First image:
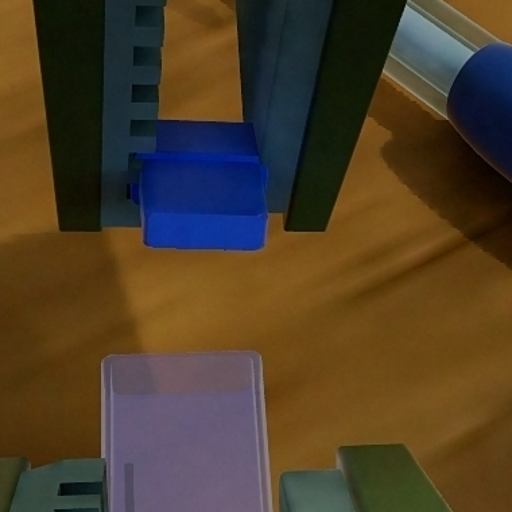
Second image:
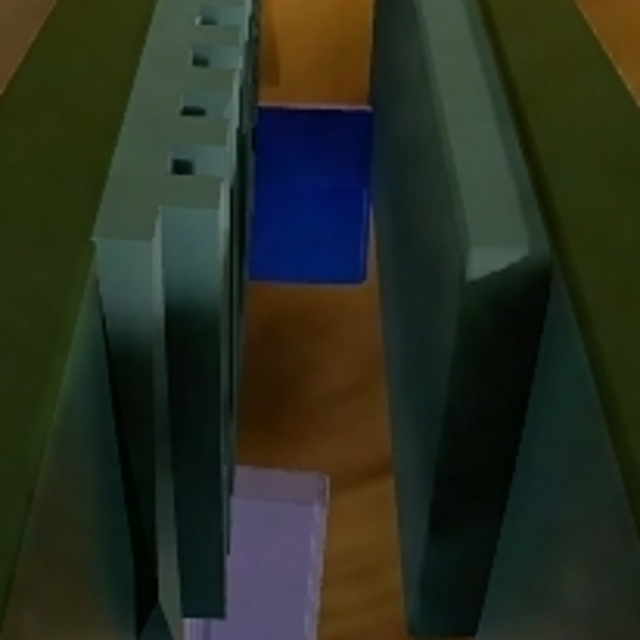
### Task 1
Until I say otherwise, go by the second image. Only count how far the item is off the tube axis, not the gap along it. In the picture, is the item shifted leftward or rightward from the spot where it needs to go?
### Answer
It's shifted rightward.
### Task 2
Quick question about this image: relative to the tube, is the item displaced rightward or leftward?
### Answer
It's displaced rightward.
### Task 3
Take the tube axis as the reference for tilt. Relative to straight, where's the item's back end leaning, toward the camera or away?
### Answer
It's leaning away from the camera.
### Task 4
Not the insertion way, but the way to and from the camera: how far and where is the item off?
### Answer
2.7 mm too far from the camera
